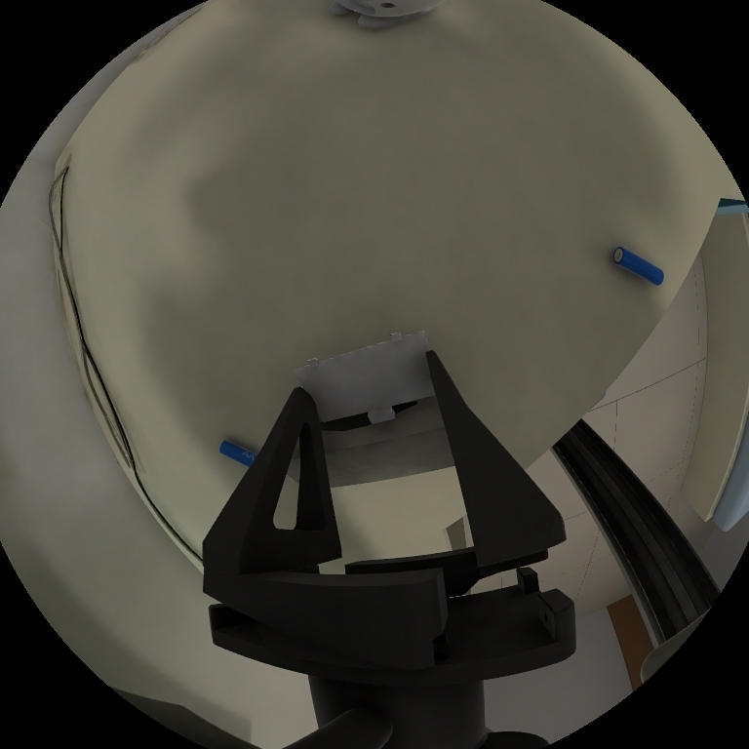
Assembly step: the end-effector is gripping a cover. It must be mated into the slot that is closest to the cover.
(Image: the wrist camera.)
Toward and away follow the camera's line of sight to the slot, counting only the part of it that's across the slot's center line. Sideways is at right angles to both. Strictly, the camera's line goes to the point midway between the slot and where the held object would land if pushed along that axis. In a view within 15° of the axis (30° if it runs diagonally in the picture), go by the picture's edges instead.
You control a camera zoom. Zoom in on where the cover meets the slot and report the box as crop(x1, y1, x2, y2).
crop(250, 220, 540, 510)
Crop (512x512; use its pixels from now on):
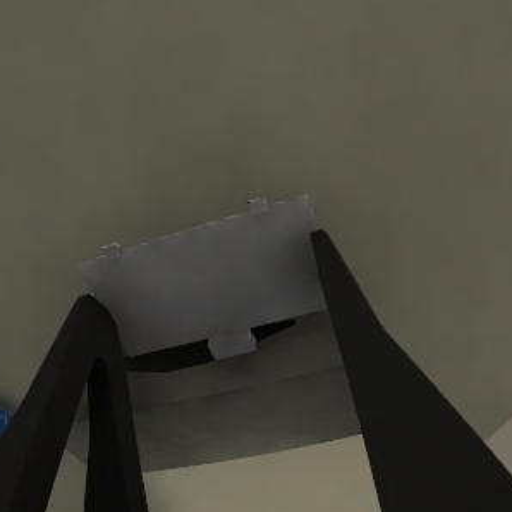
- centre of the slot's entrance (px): x=188, y=352
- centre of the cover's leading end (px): x=235, y=349
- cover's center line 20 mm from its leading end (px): x=208, y=289
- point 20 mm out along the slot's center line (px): x=158, y=307
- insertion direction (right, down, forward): [0.35, 0.70, 0.63]
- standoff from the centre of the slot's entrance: 4.4 mm
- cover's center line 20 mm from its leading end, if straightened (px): x=208, y=299
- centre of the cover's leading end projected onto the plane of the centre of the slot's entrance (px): x=241, y=359
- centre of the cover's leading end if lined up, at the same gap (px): x=181, y=343
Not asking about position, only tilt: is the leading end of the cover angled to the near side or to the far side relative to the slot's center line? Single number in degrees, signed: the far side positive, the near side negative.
-9
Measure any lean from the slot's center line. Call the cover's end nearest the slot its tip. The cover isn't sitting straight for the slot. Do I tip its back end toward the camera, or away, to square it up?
Toward
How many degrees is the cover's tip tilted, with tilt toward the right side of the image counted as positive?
-4°
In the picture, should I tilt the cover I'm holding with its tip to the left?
No
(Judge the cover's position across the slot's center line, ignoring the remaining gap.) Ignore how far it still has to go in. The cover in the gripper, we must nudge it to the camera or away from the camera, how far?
Away from the camera, 12.6 mm.
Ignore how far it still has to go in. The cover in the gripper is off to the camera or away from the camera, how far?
To the camera, 12.6 mm.
